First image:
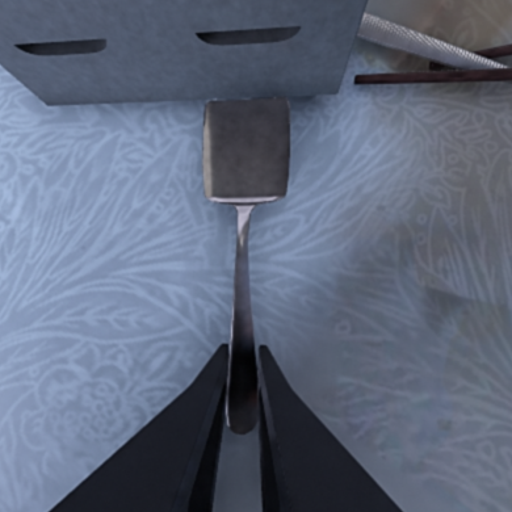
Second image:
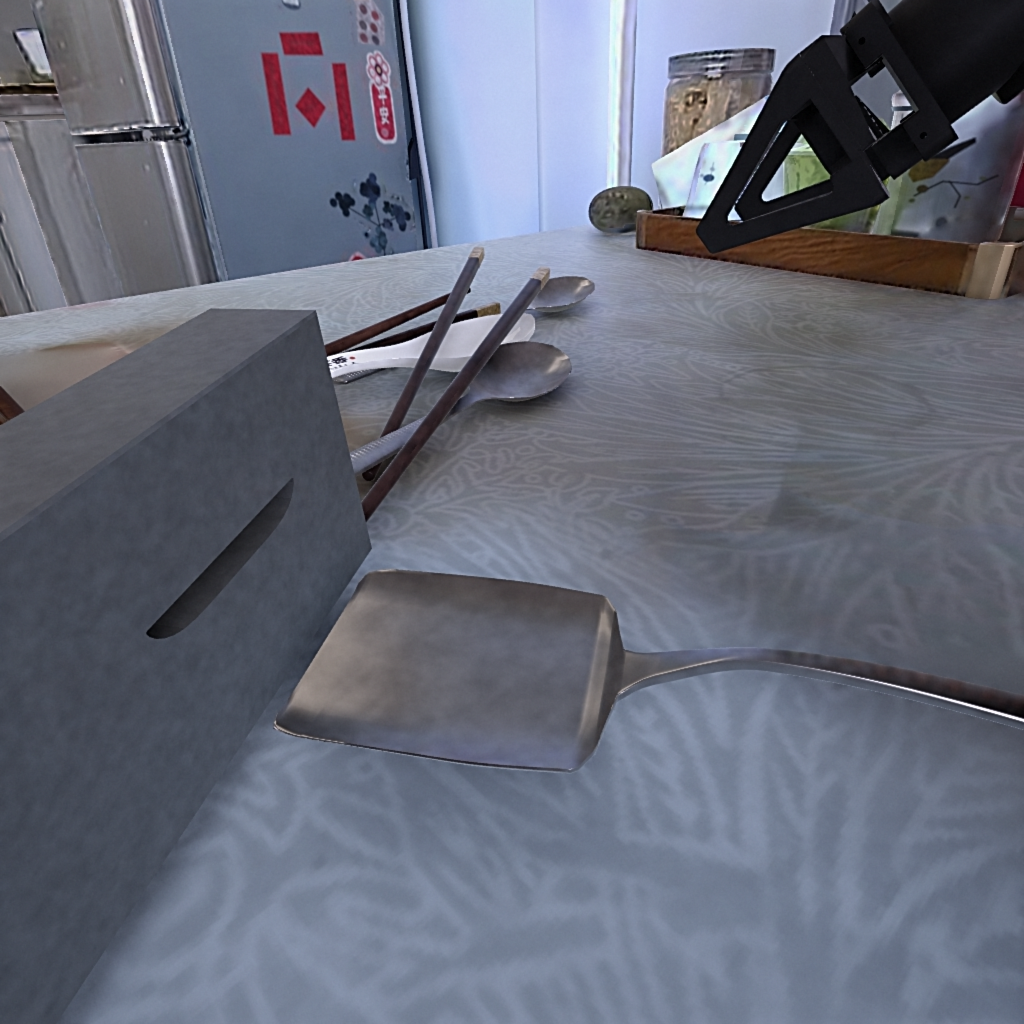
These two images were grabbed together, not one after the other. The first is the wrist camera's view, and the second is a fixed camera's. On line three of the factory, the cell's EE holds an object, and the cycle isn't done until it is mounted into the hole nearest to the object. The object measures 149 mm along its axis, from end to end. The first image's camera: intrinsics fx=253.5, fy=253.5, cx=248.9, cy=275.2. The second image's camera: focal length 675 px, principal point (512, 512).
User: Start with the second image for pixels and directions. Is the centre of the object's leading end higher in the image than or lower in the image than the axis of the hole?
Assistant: lower
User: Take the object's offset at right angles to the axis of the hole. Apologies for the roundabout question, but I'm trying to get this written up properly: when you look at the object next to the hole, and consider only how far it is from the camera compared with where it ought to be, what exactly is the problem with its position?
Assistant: It's too far from the camera
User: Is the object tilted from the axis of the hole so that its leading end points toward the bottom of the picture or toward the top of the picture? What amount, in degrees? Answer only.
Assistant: down, 1.3°
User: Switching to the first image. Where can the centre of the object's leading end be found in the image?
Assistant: (246, 99)
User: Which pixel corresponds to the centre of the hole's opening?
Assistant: (247, 37)
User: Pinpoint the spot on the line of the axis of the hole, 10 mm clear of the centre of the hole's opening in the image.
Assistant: (247, 60)
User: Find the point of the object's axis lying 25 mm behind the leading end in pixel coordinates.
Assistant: (246, 150)
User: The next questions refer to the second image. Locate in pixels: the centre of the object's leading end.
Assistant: (323, 643)
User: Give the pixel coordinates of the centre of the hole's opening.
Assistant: (235, 556)
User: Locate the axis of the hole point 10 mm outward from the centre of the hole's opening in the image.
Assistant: (288, 562)
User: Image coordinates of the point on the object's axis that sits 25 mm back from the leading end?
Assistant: (460, 659)
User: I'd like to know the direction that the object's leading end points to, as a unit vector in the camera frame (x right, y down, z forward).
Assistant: [-0.97, -0.06, 0.23]
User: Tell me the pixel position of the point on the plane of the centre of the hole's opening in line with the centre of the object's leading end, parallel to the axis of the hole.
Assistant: (257, 633)
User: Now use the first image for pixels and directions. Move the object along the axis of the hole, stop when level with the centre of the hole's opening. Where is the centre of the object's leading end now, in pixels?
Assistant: (247, 73)
